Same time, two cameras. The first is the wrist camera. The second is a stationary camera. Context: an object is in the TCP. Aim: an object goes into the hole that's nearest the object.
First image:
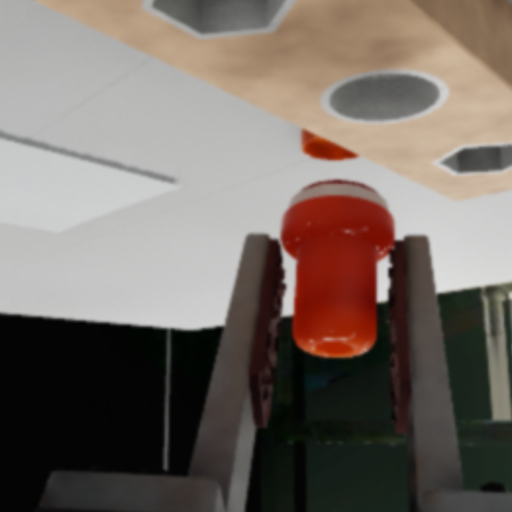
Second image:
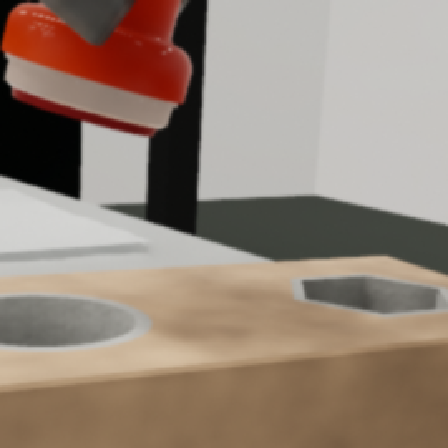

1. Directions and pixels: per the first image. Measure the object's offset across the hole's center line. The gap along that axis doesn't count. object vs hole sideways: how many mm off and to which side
11 mm, left

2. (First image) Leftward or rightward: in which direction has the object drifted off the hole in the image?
Leftward

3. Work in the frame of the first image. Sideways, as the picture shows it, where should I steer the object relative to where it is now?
Further right

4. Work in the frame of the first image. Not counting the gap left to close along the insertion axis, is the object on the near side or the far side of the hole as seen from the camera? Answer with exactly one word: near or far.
near

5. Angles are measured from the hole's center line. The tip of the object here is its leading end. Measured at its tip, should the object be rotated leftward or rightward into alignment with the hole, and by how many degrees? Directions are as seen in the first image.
Leftward, 2°

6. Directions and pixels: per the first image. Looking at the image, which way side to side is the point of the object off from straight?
Right

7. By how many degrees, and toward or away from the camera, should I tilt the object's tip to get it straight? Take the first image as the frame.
13 degrees, toward the camera.

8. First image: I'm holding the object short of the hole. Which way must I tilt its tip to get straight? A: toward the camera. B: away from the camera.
A

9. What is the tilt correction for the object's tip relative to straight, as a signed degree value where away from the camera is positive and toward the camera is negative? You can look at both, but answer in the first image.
-13°
